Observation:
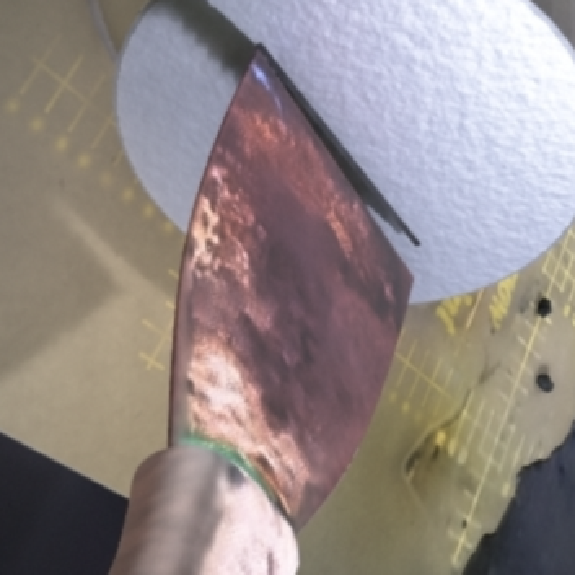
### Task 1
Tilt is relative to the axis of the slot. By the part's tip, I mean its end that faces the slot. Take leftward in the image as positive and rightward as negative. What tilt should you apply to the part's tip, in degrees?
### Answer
4°
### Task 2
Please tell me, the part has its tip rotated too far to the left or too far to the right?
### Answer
Too far to the right.
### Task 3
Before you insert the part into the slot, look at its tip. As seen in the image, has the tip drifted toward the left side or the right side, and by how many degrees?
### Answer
The right side, 4 degrees
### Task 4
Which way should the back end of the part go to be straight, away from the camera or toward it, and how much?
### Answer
Away from the camera, 9 degrees.
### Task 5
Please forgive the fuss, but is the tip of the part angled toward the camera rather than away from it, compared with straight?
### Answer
No
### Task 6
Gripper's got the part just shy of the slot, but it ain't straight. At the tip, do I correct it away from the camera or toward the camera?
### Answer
Toward
